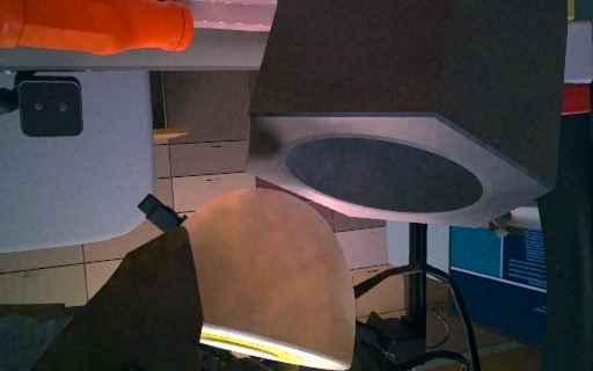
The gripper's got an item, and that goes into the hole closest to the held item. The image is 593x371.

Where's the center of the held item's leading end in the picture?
(276, 196)

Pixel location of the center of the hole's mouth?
(379, 180)

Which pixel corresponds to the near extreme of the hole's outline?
(398, 143)

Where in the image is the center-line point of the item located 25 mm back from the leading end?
(245, 323)

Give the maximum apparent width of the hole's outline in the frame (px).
200 px

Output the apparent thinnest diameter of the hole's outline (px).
68 px

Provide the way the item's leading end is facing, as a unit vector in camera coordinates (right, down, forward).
[0.21, -0.91, 0.37]

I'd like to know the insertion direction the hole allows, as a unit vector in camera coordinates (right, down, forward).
[0.21, -0.93, 0.30]

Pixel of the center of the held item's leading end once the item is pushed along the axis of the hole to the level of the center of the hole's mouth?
(285, 158)

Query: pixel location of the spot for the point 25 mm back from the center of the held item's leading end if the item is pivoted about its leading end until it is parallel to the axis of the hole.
(245, 324)

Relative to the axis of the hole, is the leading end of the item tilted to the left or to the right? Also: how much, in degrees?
0 degrees

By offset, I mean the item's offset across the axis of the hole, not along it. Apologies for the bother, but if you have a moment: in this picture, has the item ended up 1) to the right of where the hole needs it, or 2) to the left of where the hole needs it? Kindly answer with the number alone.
2

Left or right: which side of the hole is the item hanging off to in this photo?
left

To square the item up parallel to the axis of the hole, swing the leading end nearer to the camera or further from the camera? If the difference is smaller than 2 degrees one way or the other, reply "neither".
Nearer

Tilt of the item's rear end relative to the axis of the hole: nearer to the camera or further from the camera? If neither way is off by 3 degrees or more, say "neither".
Nearer

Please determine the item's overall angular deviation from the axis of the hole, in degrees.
4 degrees
